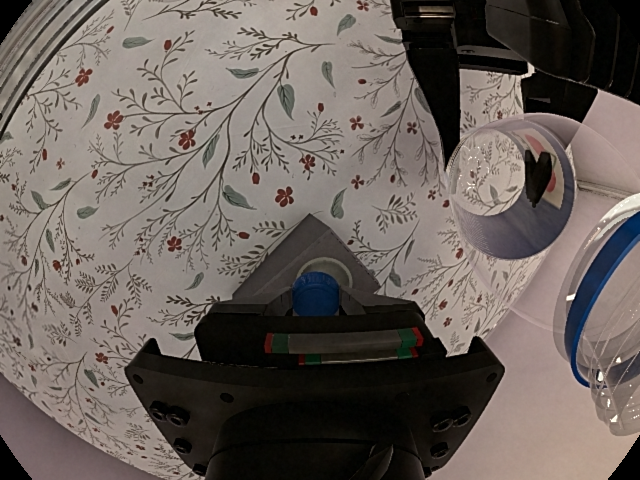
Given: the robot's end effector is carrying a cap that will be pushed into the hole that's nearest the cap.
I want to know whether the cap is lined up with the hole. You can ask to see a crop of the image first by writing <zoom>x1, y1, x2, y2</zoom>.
<zoom>240, 220, 350, 330</zoom>
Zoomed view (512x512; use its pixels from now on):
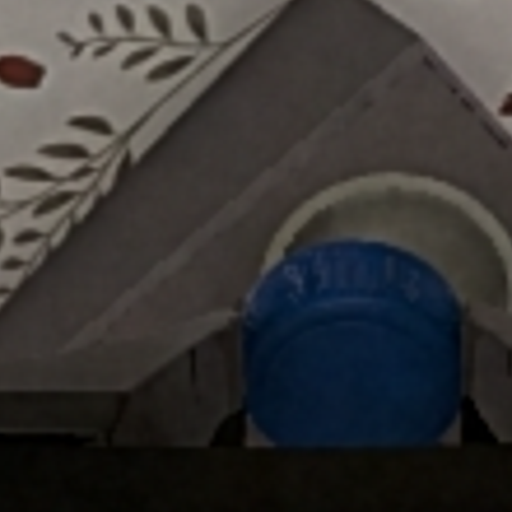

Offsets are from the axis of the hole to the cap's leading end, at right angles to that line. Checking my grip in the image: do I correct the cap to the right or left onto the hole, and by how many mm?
Right, 5.3 mm

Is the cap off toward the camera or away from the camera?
toward the camera

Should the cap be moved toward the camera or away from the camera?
away from the camera

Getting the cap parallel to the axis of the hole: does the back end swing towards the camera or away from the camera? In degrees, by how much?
Towards, 9°
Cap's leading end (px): (353, 333)
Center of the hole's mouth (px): (391, 297)
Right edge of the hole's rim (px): (508, 299)
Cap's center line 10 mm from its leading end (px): (352, 380)
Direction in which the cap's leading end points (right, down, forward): [0.00, -0.42, 0.91]
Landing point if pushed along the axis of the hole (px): (355, 284)
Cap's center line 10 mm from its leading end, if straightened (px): (351, 369)
